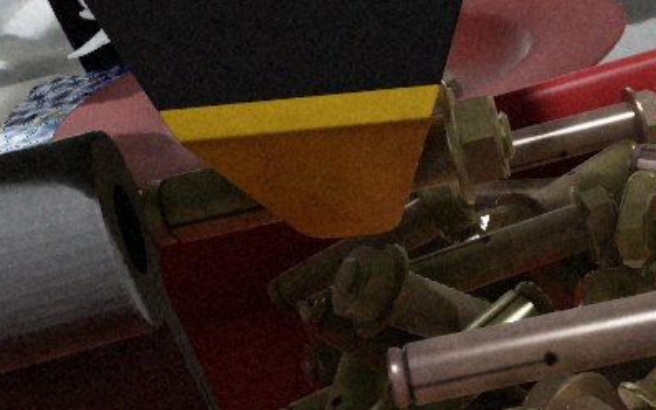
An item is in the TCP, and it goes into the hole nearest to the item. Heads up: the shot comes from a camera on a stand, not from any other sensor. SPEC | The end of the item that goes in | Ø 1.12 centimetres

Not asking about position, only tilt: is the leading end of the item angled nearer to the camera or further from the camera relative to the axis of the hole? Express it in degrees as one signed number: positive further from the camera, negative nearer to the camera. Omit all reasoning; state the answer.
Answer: 11.3
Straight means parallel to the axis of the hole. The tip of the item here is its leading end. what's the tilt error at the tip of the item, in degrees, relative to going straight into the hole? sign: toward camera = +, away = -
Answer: -11.3°
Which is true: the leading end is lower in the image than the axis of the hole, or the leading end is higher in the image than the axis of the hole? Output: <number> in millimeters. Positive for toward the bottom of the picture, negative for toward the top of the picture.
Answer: -1.4
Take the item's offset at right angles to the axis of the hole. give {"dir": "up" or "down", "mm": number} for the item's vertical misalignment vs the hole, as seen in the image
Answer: {"dir": "up", "mm": 1.4}
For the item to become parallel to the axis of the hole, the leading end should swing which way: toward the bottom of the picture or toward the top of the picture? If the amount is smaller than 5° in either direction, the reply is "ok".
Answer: ok
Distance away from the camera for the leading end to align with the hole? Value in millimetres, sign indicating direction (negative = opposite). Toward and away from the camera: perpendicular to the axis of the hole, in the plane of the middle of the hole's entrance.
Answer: -4.1
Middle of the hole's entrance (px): (130,229)
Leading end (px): (154,214)
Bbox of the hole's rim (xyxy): [113, 184, 147, 274]
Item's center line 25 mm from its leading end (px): (300,181)
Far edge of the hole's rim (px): (140,226)
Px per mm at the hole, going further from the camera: 1.3
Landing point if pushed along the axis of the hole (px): (133,219)
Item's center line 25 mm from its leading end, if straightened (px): (303,175)
